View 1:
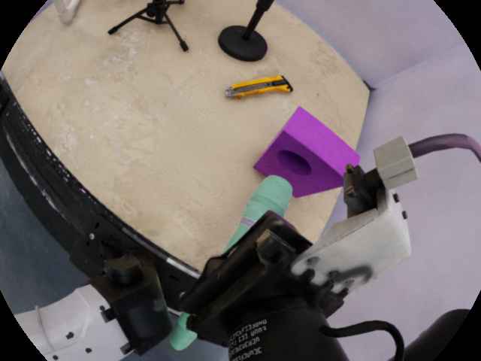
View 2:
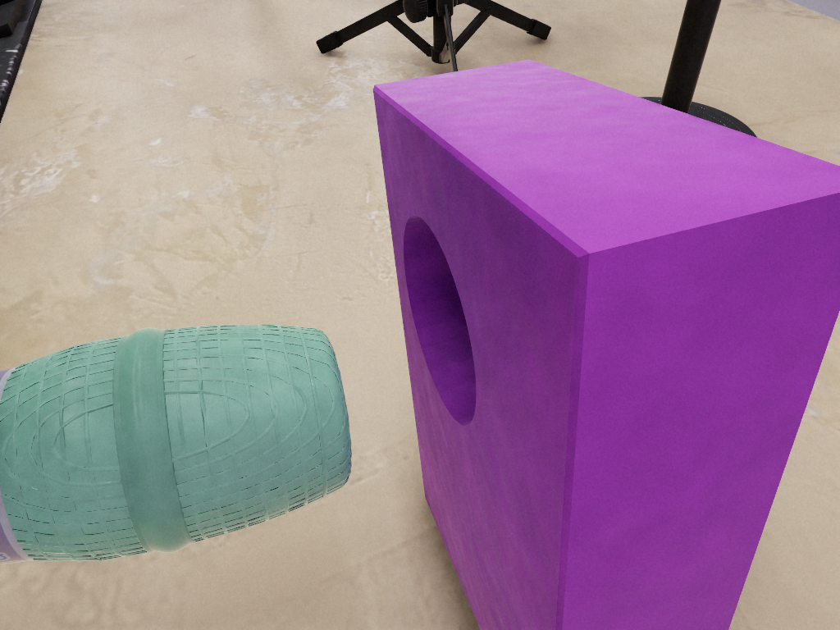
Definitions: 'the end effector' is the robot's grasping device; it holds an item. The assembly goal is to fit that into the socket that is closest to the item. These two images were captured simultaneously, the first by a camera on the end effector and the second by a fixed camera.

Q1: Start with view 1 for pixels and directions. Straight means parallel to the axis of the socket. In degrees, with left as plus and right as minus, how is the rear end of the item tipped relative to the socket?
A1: -2°
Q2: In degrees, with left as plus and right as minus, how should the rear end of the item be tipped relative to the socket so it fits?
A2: +2°
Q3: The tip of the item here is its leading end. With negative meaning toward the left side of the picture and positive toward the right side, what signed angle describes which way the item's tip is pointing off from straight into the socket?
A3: -2°
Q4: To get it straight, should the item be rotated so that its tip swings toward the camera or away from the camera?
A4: Toward the camera
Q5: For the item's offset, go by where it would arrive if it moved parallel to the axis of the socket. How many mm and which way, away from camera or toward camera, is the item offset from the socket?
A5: 14.8 mm away from the camera.
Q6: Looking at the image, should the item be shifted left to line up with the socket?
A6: No
